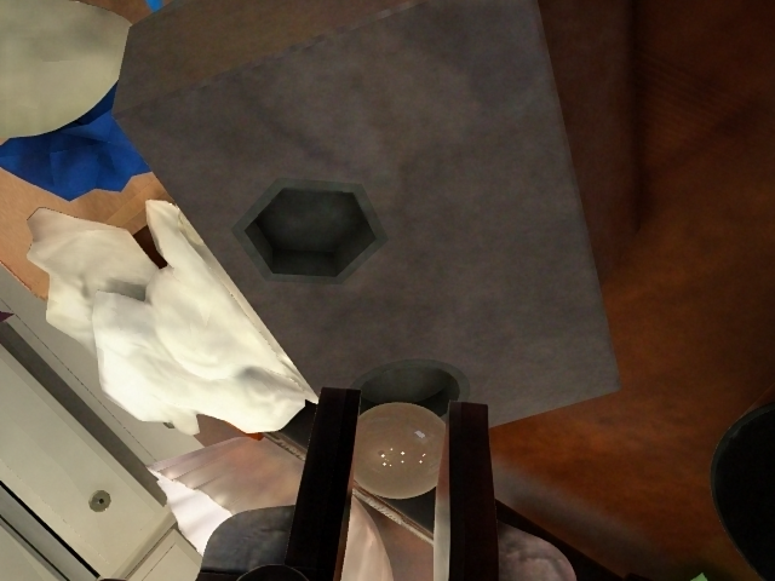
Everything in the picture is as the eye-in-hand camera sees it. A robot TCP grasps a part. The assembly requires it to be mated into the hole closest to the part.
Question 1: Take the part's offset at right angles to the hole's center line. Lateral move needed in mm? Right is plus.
3 mm

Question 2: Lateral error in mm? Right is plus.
-3 mm

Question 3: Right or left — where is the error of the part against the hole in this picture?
Left

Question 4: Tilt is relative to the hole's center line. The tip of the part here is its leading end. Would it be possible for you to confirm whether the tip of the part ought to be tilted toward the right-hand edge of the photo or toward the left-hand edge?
It ought to be tilted toward the left-hand edge.

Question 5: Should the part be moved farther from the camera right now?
Yes

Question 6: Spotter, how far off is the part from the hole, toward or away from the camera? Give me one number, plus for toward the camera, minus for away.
+9 mm

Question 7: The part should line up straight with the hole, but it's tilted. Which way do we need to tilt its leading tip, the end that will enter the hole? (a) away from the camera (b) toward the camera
b
